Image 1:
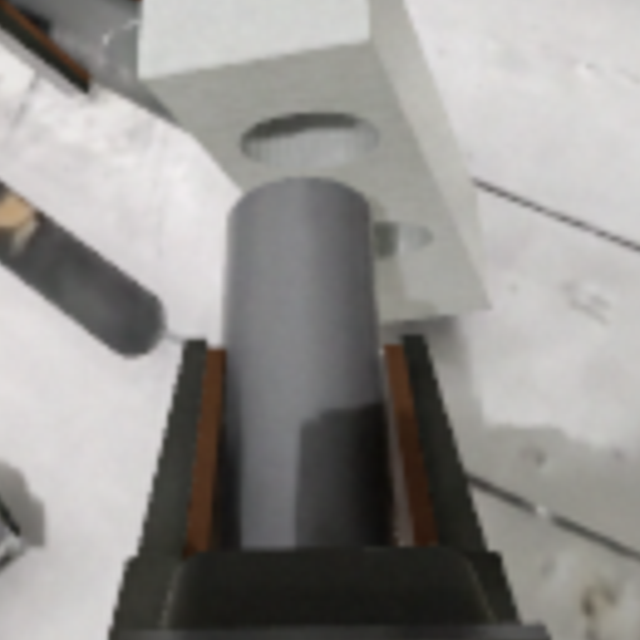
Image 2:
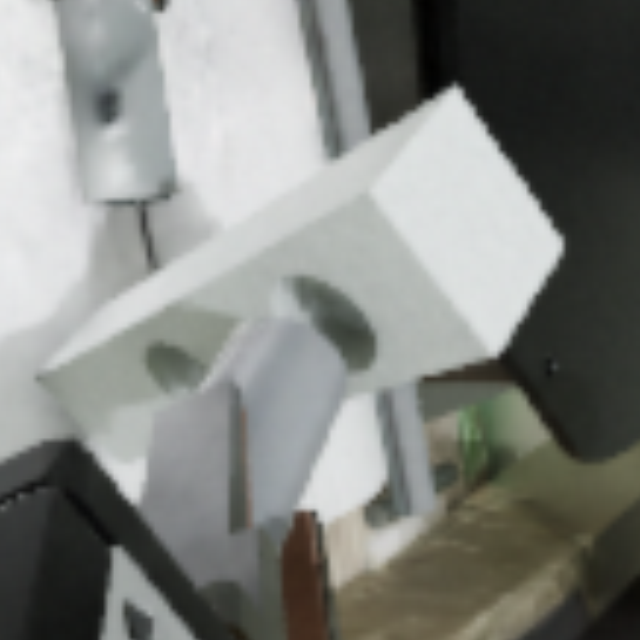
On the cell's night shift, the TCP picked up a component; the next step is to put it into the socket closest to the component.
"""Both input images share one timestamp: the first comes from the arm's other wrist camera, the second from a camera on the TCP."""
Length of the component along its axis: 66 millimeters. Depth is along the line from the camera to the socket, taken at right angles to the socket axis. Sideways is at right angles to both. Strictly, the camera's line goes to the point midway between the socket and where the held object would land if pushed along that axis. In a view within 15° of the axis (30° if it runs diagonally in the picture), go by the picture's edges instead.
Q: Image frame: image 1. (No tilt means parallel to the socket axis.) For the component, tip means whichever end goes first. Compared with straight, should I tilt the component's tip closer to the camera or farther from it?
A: Closer to the camera.

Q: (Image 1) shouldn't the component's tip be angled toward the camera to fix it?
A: yes

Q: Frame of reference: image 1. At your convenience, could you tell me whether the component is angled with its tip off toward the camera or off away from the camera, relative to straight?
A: Away

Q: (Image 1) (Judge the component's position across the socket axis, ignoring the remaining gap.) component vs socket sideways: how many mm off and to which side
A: 2.7 mm, left

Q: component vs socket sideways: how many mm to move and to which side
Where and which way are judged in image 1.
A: 2.7 mm, right

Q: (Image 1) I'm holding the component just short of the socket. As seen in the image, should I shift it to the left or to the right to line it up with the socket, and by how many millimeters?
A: To the right, 2.7 mm

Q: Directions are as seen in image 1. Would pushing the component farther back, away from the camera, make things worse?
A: No

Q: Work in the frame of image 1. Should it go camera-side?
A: No.
